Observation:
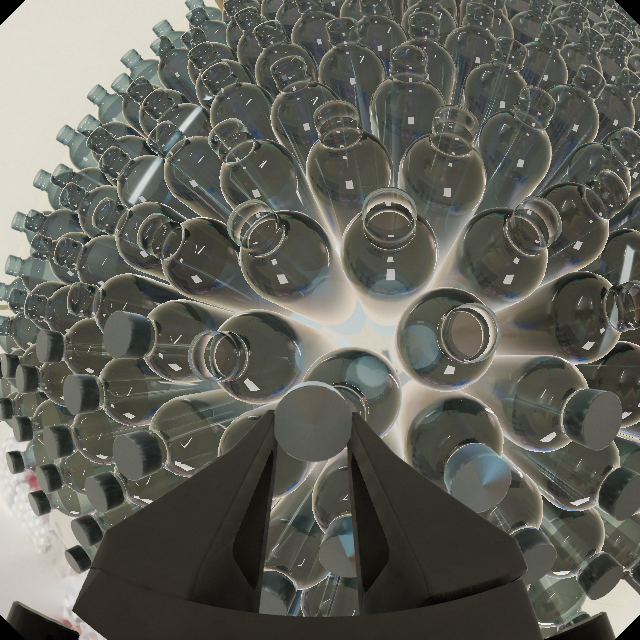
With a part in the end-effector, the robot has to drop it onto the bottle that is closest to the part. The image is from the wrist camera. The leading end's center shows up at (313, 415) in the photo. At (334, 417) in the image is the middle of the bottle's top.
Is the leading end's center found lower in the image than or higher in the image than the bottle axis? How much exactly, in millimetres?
Higher, 2.0 mm
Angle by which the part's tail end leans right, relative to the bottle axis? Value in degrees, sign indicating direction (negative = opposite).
13.5
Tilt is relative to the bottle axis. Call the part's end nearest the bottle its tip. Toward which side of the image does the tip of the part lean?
Left
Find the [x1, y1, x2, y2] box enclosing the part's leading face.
[278, 381, 348, 448]
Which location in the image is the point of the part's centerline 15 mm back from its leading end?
(312, 424)
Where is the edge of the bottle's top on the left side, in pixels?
(305, 416)
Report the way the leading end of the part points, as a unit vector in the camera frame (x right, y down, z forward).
[-0.02, 0.12, 0.99]
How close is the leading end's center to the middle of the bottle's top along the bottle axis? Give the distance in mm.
6.3 mm
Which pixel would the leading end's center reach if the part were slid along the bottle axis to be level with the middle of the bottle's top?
(316, 412)
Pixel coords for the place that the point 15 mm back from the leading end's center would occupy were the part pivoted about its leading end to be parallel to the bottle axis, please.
(302, 423)
